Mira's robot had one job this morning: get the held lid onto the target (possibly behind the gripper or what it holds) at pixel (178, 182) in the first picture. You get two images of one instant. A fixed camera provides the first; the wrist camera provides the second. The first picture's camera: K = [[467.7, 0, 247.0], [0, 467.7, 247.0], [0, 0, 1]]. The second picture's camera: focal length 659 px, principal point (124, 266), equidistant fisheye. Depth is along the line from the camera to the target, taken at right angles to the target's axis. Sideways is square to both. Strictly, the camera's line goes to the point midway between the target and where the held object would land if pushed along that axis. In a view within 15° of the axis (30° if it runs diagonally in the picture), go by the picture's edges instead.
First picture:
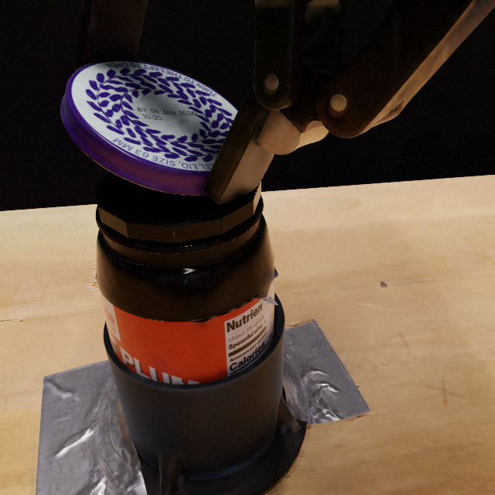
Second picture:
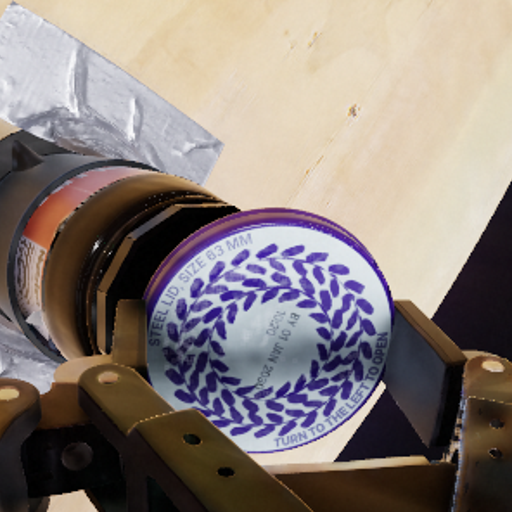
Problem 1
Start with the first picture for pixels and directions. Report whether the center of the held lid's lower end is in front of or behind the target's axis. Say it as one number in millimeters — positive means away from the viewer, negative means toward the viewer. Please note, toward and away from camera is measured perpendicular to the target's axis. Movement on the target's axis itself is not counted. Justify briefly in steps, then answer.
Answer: The first picture: leading end at (161, 131), target at (178, 182)
The second picture: leading end at (266, 333), target at (205, 313)
Let g be the gap along the axis, d the offset away from the first picture's camera, and s the offset to the right in the first picture
s ≈ -3.9 mm
In the first picture it looks 18.5 mm out along the axis: 0.89 g + 0.45 d + 0.01 s = 18.5
In the second picture it looks 16.5 mm out along the axis: 0.55 g + 0.82 d - 0.13 s = 16.5
Solving: g = 16.6 mm, d = 8.4 mm
=> +8.4
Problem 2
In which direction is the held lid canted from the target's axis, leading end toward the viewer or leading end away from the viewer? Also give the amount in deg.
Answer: Away, 13 degrees
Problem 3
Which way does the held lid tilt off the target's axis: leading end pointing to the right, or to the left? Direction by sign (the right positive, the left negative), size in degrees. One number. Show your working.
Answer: Leading end at (161, 131)
10 mm back along its center line: (169, 107)
If it were straight, that would be at (158, 103)
The difference has a component of 10.7 px to the right
At about 2.97 px/mm, that's 10.7 / 2.97 = 3.6 mm
Its tail end leans asin(3.6 / 10) = 21° that way, so its leading end points to the left
=> -21
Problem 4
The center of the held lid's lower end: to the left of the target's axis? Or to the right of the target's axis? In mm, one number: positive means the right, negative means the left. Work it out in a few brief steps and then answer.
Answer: Leading end at (161, 131), target at (178, 182)
Gap along the axis ≈ 16.5 mm
Pushed straight on, it lands at (166, 173)
Its miss has a component of 10.7 px to the left
Scale that way ≈ 2.75 px/mm
Offset = 10.7 / 2.75 = 3.9 mm
=> -3.9
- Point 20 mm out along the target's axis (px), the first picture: (173, 129)
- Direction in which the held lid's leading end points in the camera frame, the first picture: [-0.38, 0.66, 0.64]
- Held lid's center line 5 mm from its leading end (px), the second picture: (270, 342)
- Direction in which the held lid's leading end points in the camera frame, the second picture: [0.02, -0.35, 0.94]
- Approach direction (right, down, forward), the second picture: [-0.38, -0.19, 0.90]
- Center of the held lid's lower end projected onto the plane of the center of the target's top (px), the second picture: (233, 317)
